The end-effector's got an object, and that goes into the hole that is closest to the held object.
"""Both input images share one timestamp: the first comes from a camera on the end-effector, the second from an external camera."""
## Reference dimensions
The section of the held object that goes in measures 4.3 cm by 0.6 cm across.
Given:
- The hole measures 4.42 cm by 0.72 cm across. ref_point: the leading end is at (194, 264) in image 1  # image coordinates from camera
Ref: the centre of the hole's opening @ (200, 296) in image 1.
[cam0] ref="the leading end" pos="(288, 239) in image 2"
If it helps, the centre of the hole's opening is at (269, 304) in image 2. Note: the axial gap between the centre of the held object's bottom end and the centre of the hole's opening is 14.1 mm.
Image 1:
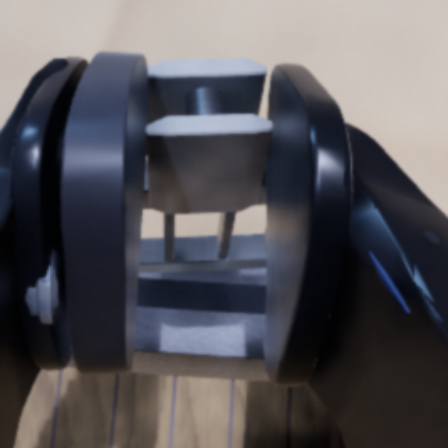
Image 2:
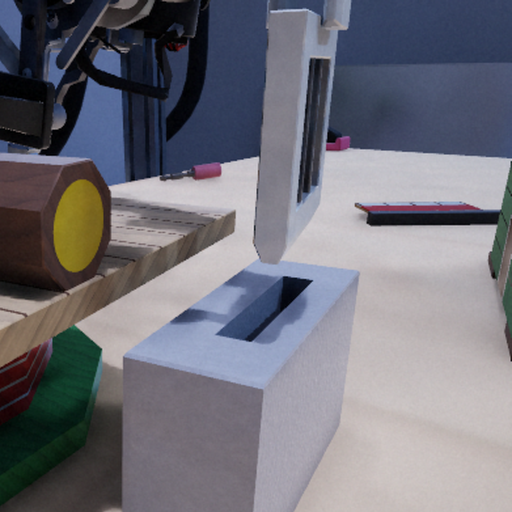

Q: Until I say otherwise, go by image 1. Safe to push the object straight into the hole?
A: No. Turn the object 6° clockwise, as seen from its upper end. Move the object 2.0 mm right and 2.2 mm towards the camera. Then push it straight in.
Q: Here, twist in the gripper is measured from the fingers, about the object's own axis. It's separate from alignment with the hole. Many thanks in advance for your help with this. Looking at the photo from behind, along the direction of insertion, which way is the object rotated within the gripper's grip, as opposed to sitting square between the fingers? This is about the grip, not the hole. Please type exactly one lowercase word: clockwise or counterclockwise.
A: counterclockwise
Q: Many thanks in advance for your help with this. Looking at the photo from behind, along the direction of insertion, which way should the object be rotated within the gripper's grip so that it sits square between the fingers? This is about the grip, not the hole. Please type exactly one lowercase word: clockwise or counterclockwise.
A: clockwise
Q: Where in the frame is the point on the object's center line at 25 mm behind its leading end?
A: (198, 216)
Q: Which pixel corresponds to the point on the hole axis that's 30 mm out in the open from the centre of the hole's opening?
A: (205, 246)
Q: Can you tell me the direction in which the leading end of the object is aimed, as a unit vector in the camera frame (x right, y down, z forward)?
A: [-0.01, 0.52, 0.85]
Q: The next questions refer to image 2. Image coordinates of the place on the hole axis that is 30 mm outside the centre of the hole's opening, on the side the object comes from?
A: (281, 161)
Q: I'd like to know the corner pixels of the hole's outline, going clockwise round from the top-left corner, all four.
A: (214, 334), (283, 275), (313, 280), (251, 342)
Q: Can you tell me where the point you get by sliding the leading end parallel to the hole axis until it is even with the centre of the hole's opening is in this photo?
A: (283, 303)
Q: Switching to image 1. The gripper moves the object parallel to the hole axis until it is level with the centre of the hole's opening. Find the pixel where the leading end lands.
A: (192, 286)
